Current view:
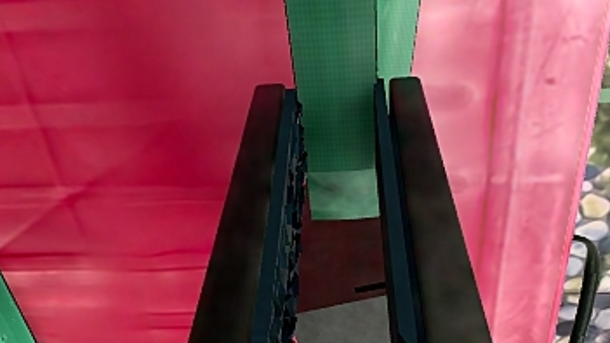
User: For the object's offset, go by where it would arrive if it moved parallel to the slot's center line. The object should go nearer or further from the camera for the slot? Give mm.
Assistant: Further, 3.0 mm.
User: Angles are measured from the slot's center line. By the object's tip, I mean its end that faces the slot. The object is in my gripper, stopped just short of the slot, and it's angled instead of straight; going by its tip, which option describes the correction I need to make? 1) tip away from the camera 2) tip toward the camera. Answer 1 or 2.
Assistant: 2
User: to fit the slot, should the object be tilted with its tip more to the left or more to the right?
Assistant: right
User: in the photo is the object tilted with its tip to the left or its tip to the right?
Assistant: left
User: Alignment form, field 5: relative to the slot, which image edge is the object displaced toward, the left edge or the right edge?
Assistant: Left edge
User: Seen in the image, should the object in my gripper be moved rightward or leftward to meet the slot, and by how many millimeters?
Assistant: Rightward, 3.0 mm
